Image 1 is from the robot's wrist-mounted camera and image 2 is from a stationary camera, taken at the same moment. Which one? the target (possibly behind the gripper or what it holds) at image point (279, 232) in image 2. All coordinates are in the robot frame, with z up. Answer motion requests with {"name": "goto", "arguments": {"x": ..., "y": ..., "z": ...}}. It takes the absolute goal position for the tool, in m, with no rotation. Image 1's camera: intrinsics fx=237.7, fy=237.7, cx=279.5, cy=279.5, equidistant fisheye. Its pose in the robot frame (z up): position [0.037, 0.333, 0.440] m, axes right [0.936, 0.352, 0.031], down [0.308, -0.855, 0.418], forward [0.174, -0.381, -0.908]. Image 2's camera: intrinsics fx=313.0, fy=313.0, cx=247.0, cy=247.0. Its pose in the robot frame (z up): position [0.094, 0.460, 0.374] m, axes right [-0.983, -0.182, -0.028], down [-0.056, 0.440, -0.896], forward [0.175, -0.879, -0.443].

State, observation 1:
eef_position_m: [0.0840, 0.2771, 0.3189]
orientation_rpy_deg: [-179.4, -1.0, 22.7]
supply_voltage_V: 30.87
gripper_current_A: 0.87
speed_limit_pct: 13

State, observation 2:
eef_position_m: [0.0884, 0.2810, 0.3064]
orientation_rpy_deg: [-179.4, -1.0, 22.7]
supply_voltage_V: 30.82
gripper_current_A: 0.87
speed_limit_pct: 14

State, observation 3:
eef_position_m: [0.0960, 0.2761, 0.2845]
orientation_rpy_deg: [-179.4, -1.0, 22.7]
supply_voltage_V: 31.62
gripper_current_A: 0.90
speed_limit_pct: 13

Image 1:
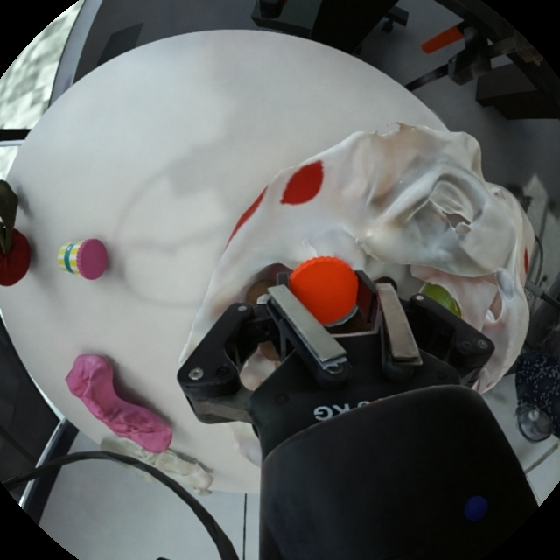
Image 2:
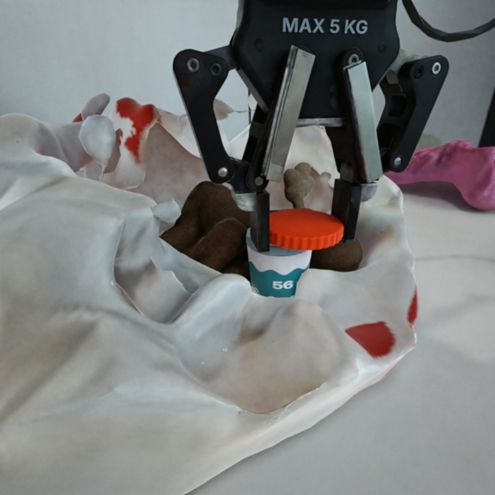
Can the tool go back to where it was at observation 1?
{"name": "goto", "arguments": {"x": 0.0840, "y": 0.2771, "z": 0.3189}}
